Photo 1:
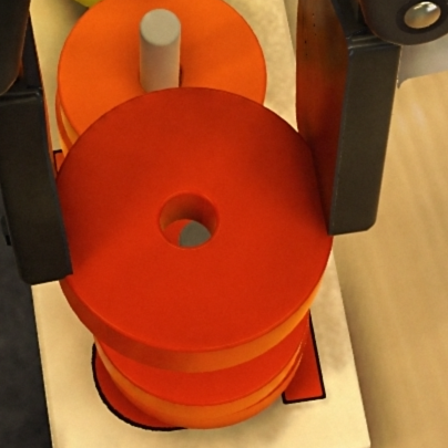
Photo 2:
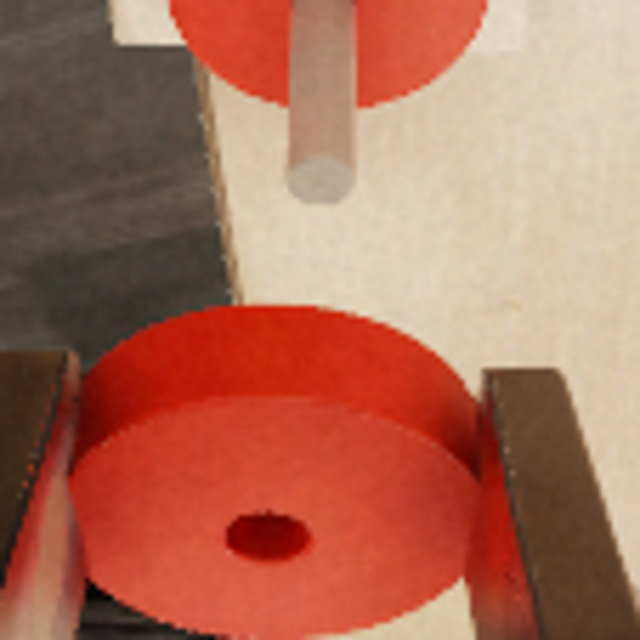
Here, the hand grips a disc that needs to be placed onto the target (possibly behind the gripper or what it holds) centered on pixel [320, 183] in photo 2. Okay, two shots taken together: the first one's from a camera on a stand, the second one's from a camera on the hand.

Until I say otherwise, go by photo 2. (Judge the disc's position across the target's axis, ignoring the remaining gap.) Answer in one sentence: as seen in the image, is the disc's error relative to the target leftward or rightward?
Its error is leftward.
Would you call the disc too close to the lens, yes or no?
No
